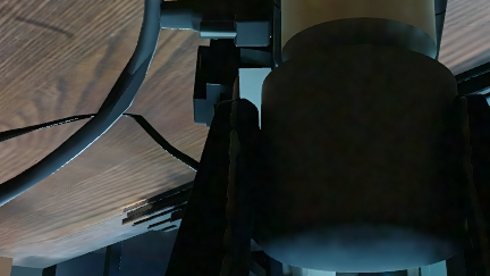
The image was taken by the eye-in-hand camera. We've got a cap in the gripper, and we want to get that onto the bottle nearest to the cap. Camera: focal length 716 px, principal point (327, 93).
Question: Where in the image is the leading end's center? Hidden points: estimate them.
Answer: (358, 93)

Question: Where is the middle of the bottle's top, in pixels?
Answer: (359, 61)

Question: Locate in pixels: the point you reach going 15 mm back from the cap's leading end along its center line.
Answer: (360, 179)

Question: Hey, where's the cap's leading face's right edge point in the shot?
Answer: (456, 91)

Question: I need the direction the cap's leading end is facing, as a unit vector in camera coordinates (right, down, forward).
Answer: [0.00, -0.90, 0.44]

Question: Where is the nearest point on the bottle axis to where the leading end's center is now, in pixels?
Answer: (360, 92)

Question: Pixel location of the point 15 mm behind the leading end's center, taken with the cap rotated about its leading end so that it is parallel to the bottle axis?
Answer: (361, 181)

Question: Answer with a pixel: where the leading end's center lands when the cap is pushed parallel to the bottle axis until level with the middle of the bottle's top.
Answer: (357, 62)

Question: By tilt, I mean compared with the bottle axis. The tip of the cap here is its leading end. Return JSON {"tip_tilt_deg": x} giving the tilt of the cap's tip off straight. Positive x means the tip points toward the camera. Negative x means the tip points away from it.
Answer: {"tip_tilt_deg": -2.7}

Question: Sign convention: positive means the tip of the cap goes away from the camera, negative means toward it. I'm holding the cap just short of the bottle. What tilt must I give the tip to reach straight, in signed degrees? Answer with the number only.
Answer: -2.7

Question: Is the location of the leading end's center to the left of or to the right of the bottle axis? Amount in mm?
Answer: 0.2 mm left

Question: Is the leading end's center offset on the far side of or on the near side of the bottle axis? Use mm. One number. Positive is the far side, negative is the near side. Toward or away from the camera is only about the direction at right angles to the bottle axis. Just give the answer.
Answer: 0.3

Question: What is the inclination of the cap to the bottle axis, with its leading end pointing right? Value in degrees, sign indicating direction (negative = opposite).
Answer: 0.4

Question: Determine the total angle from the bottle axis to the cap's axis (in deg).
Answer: 2.7
